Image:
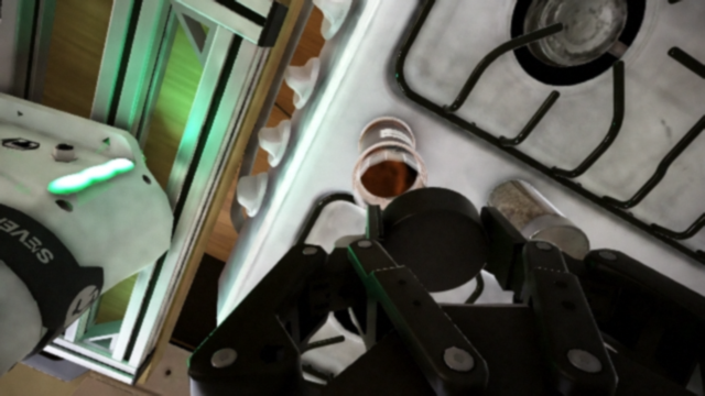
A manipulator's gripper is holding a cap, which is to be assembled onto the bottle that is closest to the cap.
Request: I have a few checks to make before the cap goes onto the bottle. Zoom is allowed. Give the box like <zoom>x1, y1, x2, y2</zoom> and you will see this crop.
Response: <zoom>310, 90, 540, 320</zoom>
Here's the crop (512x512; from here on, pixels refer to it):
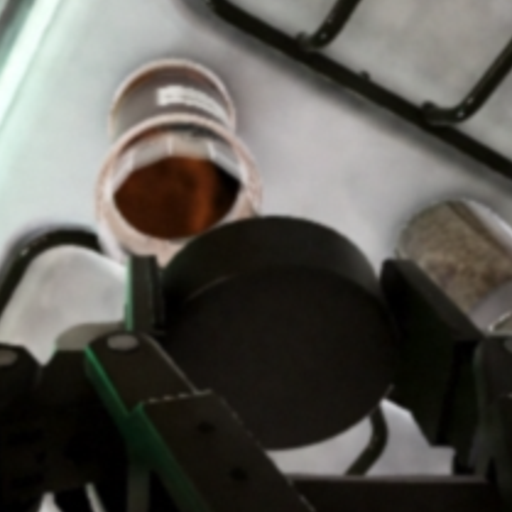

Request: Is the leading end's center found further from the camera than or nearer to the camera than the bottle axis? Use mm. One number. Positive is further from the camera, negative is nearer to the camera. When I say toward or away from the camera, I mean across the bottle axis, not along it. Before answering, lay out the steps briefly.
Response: Leading end at (263, 311), bottle at (180, 230)
Gap along the axis ≈ 36.9 mm
Pushed straight on, it lands at (245, 244)
Its miss has a component of 26.0 px further from the camera
Scale that way ≈ 3.49 px/mm
Offset = 26.0 / 3.49 = 7.4 mm
Answer: 7.4

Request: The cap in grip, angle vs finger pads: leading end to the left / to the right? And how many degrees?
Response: 2° right

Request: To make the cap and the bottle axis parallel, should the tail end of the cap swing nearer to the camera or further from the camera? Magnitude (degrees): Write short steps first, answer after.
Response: Leading end at (263, 311)
10 mm back along its center line: (269, 341)
If it were straight, that would be at (269, 334)
The difference has a component of 6.9 px further from the camera
At about 4.14 px/mm, that's 6.9 / 4.14 = 1.7 mm
Its tail end leans asin(1.7 / 10) = 10° that way, so its leading end points nearer to the camera
Answer: 10° nearer

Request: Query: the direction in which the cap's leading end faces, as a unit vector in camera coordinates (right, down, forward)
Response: [0.06, -0.54, 0.84]

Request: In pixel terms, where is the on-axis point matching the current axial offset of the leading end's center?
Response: (185, 293)

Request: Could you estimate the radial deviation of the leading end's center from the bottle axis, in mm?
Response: 17.7
